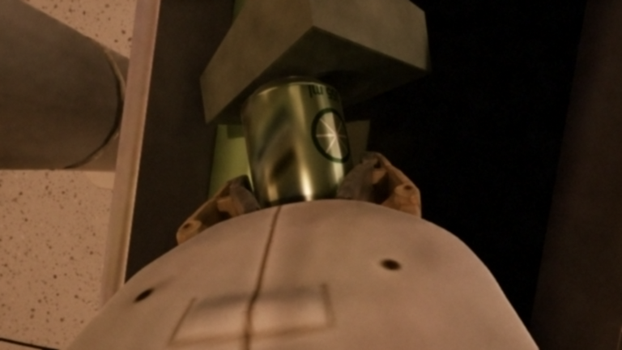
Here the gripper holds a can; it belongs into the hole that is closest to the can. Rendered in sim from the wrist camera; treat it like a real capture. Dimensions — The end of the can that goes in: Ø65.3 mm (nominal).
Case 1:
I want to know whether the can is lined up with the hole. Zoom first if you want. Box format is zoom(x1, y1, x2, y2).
zoom(150, 0, 450, 300)
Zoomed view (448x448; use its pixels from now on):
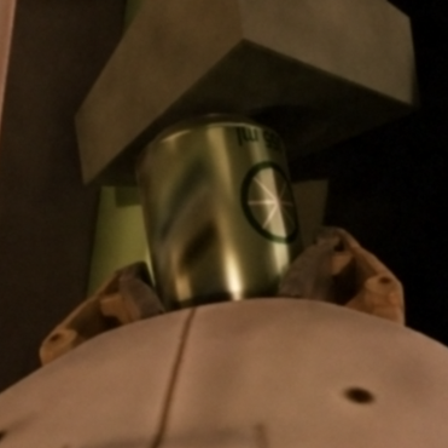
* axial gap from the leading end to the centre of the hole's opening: 5 mm
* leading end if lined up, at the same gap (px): x=260, y=146
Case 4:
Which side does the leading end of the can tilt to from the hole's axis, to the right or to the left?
left
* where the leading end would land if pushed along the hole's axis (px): x=205, y=131
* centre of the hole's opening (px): x=259, y=137
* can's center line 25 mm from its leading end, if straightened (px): x=215, y=197
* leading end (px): x=207, y=141
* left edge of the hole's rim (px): x=191, y=147
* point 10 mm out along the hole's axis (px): x=262, y=157
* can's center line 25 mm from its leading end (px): x=217, y=196
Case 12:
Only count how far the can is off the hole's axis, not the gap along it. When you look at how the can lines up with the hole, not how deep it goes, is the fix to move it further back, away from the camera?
Yes
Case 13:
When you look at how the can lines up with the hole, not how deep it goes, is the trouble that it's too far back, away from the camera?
No
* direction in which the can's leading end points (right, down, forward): [-0.18, -0.98, 0.08]
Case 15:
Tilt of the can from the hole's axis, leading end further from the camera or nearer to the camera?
further
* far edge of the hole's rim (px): x=258, y=156
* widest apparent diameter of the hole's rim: 141 px
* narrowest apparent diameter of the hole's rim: 48 px
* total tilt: 6°
